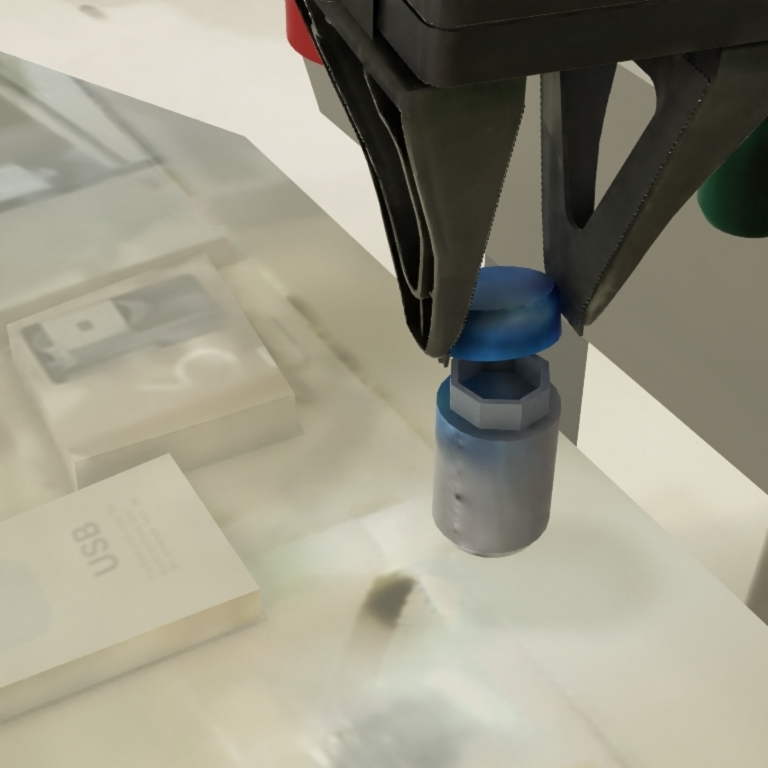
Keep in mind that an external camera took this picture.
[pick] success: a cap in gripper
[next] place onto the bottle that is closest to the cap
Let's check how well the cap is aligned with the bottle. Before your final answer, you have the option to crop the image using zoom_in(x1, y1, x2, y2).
zoom_in(380, 250, 610, 480)
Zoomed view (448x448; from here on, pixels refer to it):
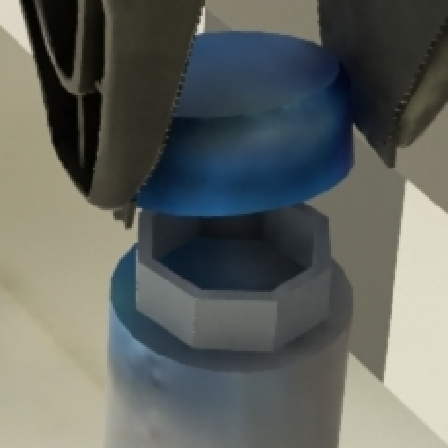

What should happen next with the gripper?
Tilt the cap's upper end 7° to the right and 14° nearer to the camera, pivoting on its leading end. Shift the cap 1 mm to the right and 3 mm nearer to the camera. Then push it straight on.
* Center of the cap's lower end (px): (224, 164)
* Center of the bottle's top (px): (233, 238)
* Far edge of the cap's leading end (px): (232, 117)
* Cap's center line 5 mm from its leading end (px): (221, 118)
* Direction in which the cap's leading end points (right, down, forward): [0.09, 0.91, 0.40]
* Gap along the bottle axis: 7 mm
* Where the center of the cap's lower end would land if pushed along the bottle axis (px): (220, 220)
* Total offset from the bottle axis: 3 mm
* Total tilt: 16°
